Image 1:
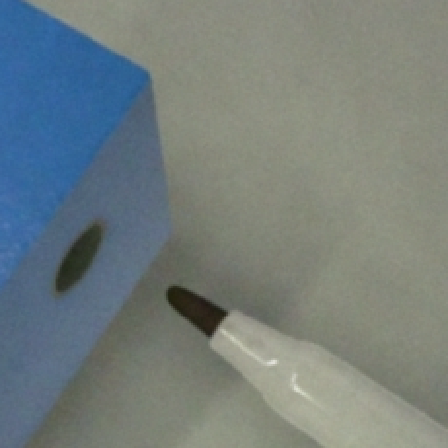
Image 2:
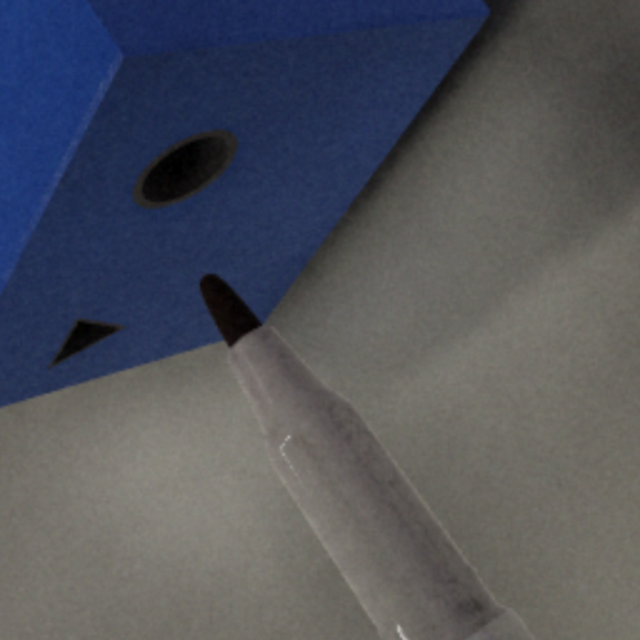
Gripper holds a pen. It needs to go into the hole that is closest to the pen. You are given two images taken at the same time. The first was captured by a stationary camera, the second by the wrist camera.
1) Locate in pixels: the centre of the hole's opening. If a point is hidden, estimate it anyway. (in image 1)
(79, 258)

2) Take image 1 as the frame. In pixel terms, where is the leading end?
(167, 290)

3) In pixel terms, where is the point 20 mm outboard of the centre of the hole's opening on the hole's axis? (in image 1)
(225, 351)

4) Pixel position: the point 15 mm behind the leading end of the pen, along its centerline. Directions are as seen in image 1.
(285, 370)

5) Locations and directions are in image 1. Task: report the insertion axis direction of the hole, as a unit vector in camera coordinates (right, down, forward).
[-0.83, -0.54, 0.18]

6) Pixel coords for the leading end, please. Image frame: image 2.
(204, 276)

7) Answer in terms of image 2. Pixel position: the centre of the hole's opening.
(186, 169)

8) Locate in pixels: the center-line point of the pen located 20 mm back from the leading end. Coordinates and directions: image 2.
(338, 472)

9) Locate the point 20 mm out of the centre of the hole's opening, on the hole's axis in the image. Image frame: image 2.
(300, 344)

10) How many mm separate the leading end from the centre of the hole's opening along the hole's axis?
11.8 mm

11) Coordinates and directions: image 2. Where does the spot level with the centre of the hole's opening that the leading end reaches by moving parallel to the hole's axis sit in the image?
(138, 171)

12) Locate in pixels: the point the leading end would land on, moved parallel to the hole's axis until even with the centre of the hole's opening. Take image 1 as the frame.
(76, 233)

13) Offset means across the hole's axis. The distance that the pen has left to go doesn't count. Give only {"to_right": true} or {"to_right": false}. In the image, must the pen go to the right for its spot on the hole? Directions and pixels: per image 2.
{"to_right": true}

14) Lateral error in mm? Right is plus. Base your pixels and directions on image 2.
-3.6 mm

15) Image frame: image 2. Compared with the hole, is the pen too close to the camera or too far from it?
Too close

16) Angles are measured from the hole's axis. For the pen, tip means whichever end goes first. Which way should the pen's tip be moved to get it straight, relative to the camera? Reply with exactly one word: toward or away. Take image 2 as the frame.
away

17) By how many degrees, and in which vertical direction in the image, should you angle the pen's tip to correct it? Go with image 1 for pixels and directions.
2° down

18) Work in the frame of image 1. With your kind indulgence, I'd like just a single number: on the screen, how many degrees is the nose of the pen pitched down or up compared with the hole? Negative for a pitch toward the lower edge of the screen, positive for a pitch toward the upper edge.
+2°
